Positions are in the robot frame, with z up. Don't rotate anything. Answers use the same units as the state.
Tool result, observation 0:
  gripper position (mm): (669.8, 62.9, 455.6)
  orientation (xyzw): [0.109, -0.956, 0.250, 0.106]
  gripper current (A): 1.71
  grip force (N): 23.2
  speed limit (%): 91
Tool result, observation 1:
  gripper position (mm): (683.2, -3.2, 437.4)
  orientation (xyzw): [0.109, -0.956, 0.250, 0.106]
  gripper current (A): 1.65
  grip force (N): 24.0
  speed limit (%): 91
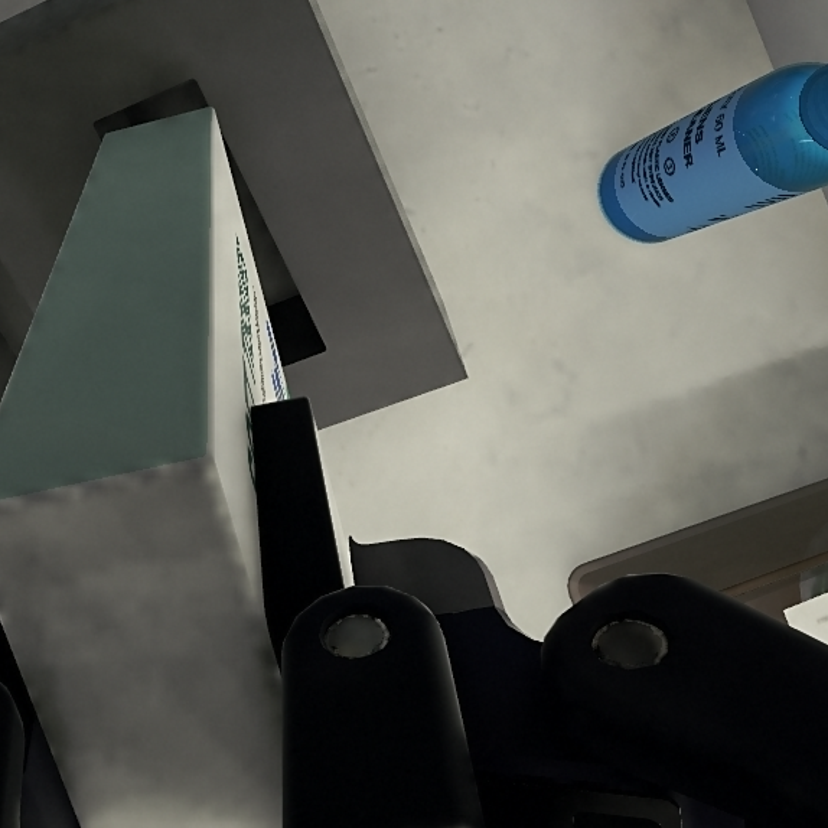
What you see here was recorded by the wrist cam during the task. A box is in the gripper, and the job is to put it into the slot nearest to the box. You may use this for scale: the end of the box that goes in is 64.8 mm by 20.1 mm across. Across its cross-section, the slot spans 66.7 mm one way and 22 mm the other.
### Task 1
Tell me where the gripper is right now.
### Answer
(683.2, -3.2, 437.4)
